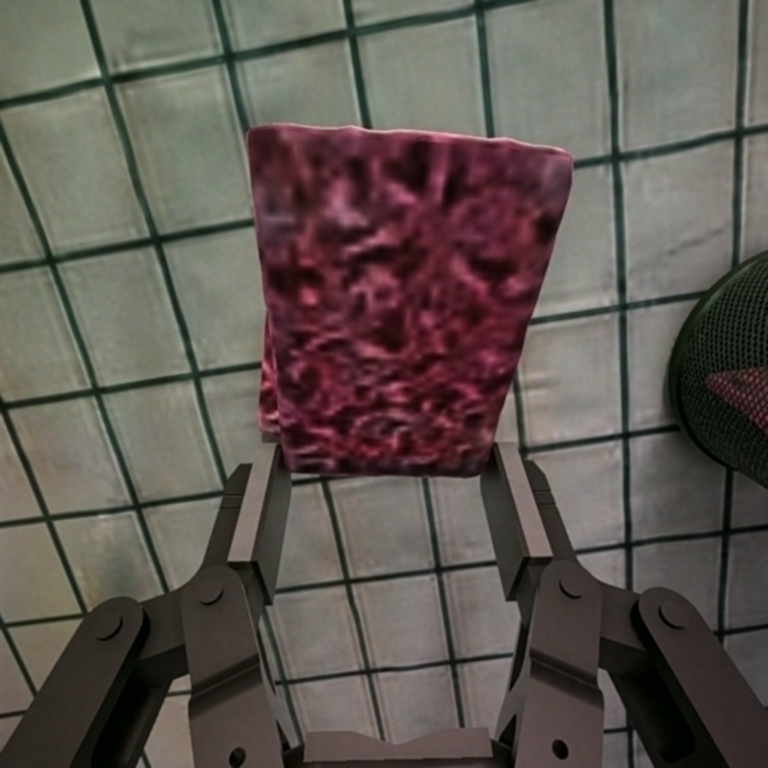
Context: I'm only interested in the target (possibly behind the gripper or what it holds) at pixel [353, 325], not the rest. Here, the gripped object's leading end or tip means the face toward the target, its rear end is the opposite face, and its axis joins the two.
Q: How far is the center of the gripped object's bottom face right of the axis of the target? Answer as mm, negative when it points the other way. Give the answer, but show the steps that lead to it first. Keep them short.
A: Leading end at (397, 342), target at (353, 325)
Gap along the axis ≈ 43.6 mm
Pushed straight on, it lands at (395, 320)
Its miss has a component of 41.7 px right
Scale that way ≈ 2.96 px/mm
Offset = 41.7 / 2.96 = 14.1 mm
Answer: 14.1
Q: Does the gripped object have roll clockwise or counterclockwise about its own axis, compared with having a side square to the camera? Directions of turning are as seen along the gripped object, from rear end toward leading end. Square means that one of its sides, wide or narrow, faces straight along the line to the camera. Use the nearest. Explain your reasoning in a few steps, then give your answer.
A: Across its leading end, its midline runs from (273, 337) to (517, 347)
Square to the camera, that would run from (276, 352) to (520, 332)
So it's rolled about 8° clockwise
Answer: clockwise
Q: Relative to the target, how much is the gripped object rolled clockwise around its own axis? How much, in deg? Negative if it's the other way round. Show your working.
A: Across its leading end, its midline runs from (273, 337) to (517, 347)
Matched to the target, that would run from (272, 328) to (513, 356)
So it's rolled about 5° counterclockwise
Answer: -5
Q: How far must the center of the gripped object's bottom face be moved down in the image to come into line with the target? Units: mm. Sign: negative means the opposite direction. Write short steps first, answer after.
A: Leading end at (397, 342), target at (353, 325)
Gap along the axis ≈ 43.6 mm
Pushed straight on, it lands at (395, 320)
Its miss has a component of 5.1 px up in the image
Scale that way ≈ 2.96 px/mm
Offset = 5.1 / 2.96 = 1.7 mm
Answer: 1.7
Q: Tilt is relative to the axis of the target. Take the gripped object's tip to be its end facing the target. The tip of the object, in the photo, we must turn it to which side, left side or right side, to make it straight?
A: right
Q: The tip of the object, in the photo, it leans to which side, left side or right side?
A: left
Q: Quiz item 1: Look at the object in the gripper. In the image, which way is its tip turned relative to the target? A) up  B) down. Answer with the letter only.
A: A
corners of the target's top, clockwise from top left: (277, 165), (469, 197), (418, 460), (254, 435)
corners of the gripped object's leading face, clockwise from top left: (247, 117), (581, 139), (479, 468), (287, 463)
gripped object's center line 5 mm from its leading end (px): (397, 355)
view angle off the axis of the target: 9°
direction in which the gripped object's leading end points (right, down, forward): [-0.02, -0.64, 0.77]
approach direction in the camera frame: [0.02, -0.26, 0.97]
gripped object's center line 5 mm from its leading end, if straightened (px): (397, 346)
